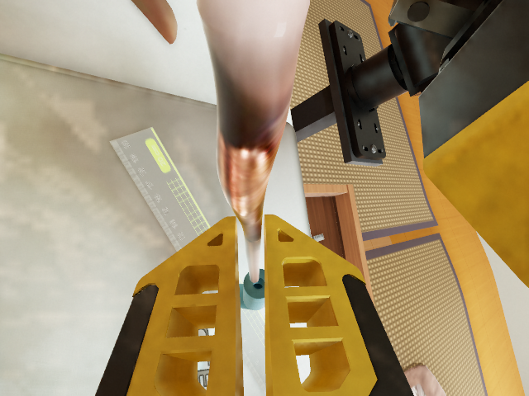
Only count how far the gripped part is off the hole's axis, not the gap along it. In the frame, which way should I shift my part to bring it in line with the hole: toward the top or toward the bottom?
bottom
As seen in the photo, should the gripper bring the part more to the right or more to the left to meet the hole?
It should bring it more to the right.
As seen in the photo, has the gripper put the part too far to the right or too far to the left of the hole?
It has put it too far to the left.
